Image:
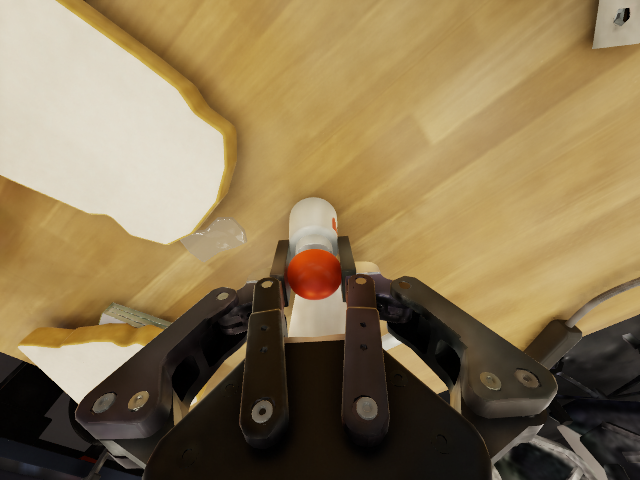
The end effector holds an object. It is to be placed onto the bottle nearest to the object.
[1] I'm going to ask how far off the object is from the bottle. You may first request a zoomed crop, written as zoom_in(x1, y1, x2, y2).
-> zoom_in(270, 210, 370, 310)
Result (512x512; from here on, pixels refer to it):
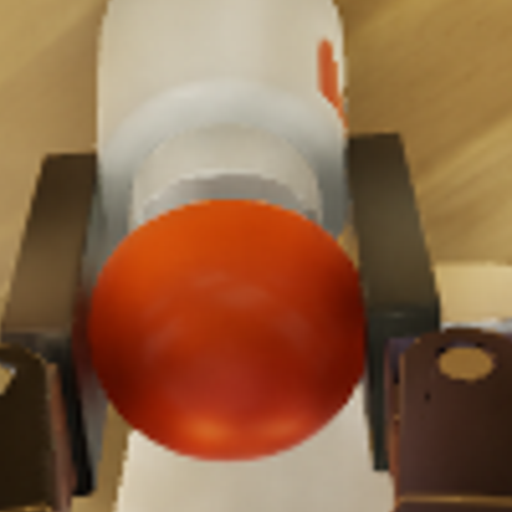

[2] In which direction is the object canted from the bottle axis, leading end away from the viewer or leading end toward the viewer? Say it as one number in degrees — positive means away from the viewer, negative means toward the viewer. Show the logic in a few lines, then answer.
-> If it were straight, the object would be seen about 39° from end-on
It's seen about 35° from end-on
Its back end leans 39 - 35 = 4° toward the viewer, so its leading end points away from the viewer
Final answer: +4

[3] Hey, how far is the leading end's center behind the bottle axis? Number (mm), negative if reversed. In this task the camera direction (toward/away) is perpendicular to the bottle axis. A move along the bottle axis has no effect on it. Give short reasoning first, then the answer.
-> Leading end at [229, 315], bottle at [227, 254]
Gap along the axis ≈ 6.7 mm
Pushed straight on, it lands at [228, 277]
Its miss has a component of 23.7 px away from the viewer
Scale that way ≈ 7.19 px/mm
Offset = 23.7 / 7.19 = 3.3 mm
Final answer: +3.3

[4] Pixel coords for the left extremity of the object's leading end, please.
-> [91, 318]

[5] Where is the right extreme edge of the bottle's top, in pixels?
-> [327, 251]

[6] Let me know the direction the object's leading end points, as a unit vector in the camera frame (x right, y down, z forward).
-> [-0.02, -0.46, 0.89]

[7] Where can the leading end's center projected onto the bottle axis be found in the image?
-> [227, 291]

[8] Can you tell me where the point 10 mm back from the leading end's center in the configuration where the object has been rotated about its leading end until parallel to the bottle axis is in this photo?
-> [231, 378]
